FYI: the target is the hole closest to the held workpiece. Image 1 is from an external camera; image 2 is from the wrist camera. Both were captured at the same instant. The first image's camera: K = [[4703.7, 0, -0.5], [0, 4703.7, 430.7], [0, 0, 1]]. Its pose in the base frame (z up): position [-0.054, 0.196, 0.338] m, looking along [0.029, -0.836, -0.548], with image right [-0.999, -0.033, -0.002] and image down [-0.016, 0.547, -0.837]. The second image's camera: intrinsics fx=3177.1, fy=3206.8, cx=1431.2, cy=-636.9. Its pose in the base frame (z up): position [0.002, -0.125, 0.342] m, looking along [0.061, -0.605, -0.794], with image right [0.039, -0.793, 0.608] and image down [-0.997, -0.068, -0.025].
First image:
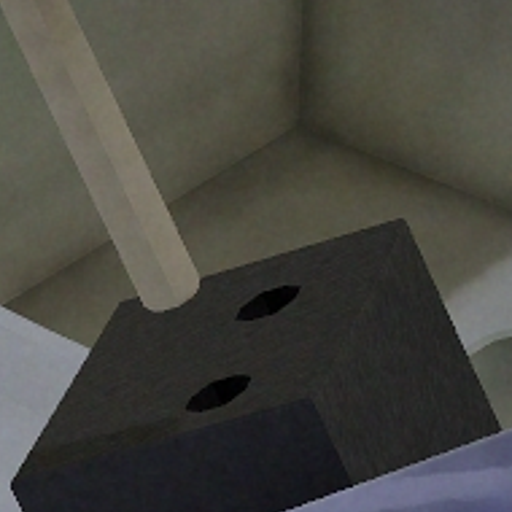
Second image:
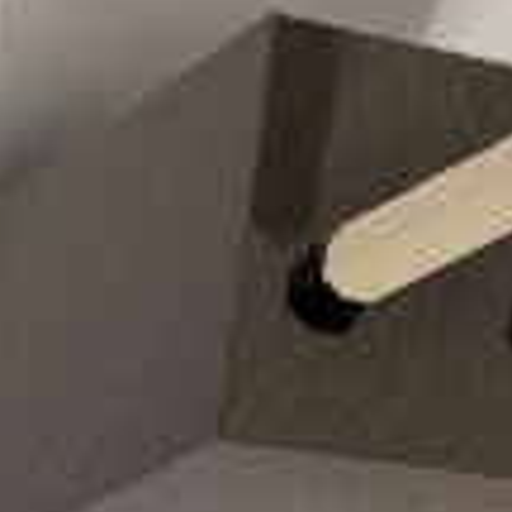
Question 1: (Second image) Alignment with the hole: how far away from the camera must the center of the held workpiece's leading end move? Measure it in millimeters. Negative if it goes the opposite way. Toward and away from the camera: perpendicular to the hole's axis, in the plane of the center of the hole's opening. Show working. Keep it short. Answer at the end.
The second image: leading end at (350, 267), hole at (328, 290)
The first image: leading end at (175, 300), hole at (218, 393)
Let g be the gap along the axis, d the offset away from the second image's camera, and s the offset downward in the second image
s ≈ -0.7 mm
In the second image it looks 2.2 mm out along the axis: 0.51 g + 0.86 d = 2.2
In the first image it looks 10.5 mm out along the axis: 0.94 g + 0.35 d + 0.06 s = 10.5
Solving: g = 13.2 mm, d = -5.3 mm
=> 5.3
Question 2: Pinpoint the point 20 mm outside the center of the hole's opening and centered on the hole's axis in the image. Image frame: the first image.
(139, 229)
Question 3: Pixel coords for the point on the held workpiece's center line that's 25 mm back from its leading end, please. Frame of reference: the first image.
(73, 85)
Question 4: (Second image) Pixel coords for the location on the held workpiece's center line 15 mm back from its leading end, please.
(458, 211)
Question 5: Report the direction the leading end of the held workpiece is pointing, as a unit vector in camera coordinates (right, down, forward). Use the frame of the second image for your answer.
[-0.73, 0.44, 0.52]
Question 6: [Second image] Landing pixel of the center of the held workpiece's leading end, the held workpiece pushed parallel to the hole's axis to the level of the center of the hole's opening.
(272, 311)
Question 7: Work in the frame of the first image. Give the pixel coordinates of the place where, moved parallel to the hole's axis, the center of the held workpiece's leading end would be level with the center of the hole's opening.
(227, 408)
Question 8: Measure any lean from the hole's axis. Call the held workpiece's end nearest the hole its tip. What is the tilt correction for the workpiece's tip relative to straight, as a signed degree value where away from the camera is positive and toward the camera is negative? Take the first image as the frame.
+4°
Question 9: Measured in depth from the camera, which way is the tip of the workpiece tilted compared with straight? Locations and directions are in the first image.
Toward the camera
